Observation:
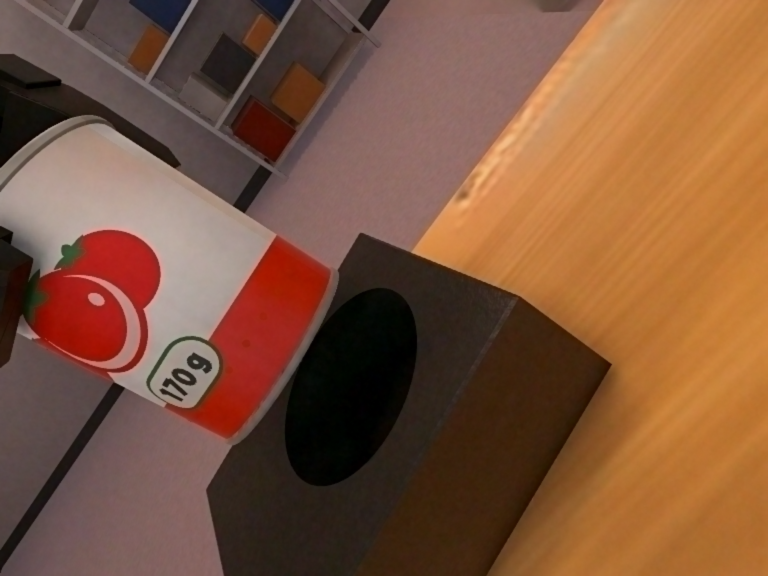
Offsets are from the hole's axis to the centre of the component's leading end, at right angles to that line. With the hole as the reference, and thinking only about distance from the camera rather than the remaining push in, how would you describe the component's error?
Further from the camera than the target
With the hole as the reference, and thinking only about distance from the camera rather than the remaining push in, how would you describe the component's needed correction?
Closer to the camera
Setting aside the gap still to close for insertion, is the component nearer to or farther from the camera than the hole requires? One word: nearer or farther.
farther
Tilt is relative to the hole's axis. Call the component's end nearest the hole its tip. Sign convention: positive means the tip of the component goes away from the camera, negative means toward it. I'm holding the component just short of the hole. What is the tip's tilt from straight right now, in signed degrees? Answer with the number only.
-16
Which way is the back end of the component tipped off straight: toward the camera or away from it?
The back end is tipped away from the camera.
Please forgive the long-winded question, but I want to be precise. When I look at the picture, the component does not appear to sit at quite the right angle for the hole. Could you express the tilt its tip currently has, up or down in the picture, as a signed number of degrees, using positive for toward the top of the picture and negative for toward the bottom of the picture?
-6°
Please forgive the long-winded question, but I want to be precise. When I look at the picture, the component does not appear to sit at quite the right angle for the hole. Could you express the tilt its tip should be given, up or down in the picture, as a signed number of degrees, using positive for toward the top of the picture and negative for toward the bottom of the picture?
+6°
